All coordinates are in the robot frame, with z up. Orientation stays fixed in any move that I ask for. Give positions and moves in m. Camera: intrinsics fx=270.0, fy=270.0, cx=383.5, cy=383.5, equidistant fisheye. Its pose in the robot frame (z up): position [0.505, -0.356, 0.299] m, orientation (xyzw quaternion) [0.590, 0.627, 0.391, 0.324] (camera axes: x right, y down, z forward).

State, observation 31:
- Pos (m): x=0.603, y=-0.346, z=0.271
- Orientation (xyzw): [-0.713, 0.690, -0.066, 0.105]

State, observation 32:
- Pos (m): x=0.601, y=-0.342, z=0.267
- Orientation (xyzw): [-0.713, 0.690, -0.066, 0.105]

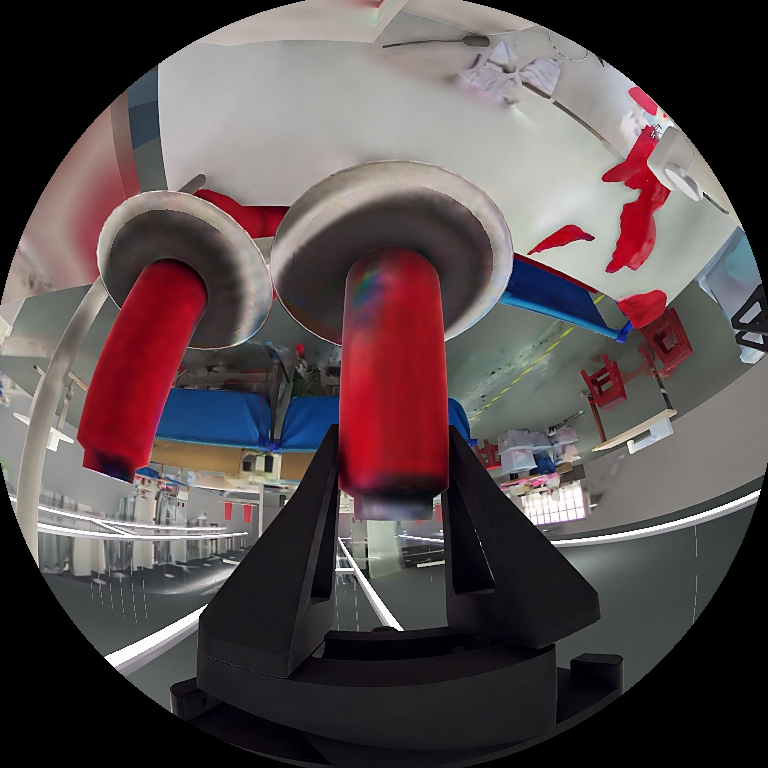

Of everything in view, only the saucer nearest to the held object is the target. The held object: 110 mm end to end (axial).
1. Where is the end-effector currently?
x=0.601, y=-0.342, z=0.267
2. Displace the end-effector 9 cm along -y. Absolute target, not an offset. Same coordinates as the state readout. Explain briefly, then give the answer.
Now at x=0.601, y=-0.342, z=0.267
Move by x=0.000, y=-0.090, z=0.000
x: 0.601 + 0.000 = 0.601
y: -0.342 - 0.090 = -0.432
z: 0.267 + 0.000 = 0.267
So: x=0.601, y=-0.432, z=0.267
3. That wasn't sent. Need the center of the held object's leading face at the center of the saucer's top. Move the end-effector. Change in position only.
x=0.003, y=0.002, z=-0.004
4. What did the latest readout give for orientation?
[-0.713, 0.690, -0.066, 0.105]
